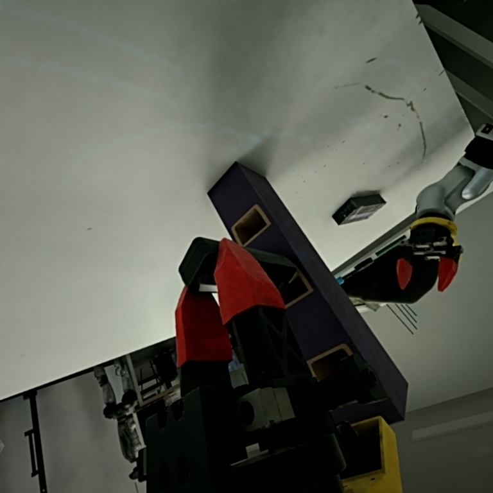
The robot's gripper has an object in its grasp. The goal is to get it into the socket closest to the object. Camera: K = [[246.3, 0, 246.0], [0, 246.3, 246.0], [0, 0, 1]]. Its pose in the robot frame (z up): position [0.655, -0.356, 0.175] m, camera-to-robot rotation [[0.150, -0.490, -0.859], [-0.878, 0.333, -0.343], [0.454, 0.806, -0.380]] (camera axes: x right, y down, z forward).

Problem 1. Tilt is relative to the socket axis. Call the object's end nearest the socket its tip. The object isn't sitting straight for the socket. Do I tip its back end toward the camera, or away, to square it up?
Toward
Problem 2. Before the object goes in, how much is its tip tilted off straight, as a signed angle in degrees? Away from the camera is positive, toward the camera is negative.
-6°
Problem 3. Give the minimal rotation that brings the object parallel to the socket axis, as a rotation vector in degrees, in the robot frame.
[7, -6, -3]
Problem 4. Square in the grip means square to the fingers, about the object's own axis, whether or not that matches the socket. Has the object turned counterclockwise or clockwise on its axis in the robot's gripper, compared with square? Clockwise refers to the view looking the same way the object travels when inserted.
counterclockwise
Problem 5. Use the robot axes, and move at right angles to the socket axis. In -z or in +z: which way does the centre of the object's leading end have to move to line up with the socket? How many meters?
0.0101 m +z
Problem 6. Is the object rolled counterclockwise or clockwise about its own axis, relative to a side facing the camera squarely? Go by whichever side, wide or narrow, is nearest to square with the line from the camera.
clockwise
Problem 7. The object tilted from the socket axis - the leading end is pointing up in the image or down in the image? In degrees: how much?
7° down
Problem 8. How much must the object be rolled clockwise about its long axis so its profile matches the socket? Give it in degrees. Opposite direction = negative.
19
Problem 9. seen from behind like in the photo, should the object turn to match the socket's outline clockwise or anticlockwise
clockwise
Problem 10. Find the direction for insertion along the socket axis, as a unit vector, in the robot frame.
[-0.64, -0.77, 0.00]
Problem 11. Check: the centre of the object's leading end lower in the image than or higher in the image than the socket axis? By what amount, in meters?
0.0116 m higher
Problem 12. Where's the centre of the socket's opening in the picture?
(286, 289)
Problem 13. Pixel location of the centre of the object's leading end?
(283, 274)
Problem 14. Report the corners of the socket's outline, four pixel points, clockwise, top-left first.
(266, 288), (294, 268), (308, 290), (278, 309)
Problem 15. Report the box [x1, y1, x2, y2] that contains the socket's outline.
[266, 268, 308, 309]
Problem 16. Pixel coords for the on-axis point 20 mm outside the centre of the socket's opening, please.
(274, 291)
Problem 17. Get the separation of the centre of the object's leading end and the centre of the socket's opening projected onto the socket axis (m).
0.0042
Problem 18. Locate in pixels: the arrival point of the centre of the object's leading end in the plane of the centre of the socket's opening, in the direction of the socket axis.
(285, 274)
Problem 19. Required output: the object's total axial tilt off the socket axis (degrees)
10
